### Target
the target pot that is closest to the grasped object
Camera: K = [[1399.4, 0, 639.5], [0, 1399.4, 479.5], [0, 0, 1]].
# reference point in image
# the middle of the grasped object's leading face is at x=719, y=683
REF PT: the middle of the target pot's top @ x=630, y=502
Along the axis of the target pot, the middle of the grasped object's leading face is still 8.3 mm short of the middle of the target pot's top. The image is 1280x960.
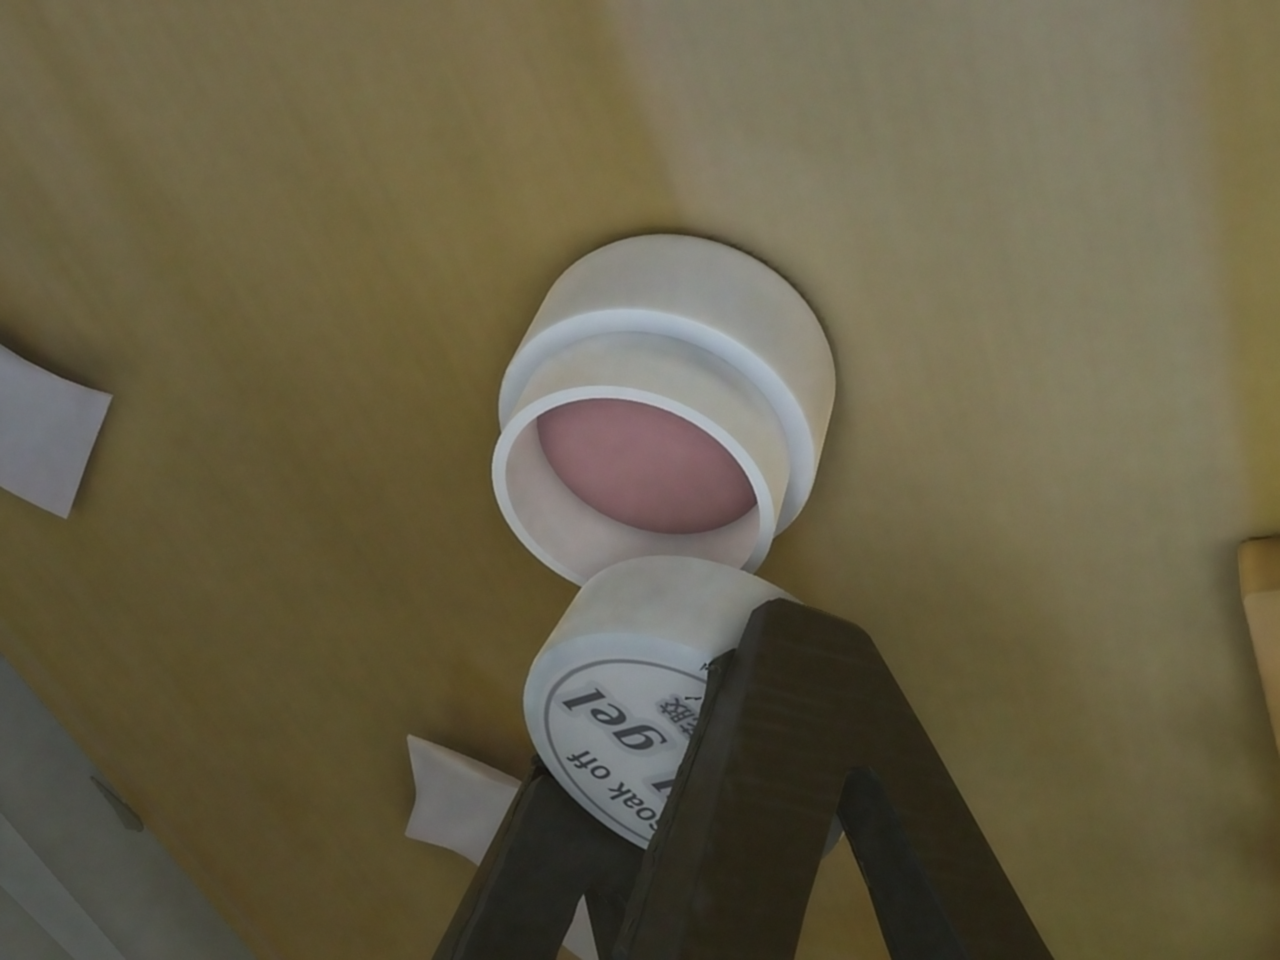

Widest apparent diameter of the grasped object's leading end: 337 px
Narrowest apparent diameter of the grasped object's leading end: 210 px
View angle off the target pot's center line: 45°
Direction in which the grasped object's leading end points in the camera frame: [0.40, -0.60, 0.69]
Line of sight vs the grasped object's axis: 52°
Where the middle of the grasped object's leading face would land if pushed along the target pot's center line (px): x=736, y=623
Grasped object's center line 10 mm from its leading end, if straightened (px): x=697, y=761
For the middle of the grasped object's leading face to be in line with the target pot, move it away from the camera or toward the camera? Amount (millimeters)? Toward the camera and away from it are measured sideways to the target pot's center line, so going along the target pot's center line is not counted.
Toward, 11.9 mm
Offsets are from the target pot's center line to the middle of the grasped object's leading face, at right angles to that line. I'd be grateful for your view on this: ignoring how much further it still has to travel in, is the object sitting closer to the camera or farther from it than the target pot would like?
farther
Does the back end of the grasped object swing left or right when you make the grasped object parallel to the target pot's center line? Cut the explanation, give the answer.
Right
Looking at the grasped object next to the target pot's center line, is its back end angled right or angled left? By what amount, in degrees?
Left, 9°
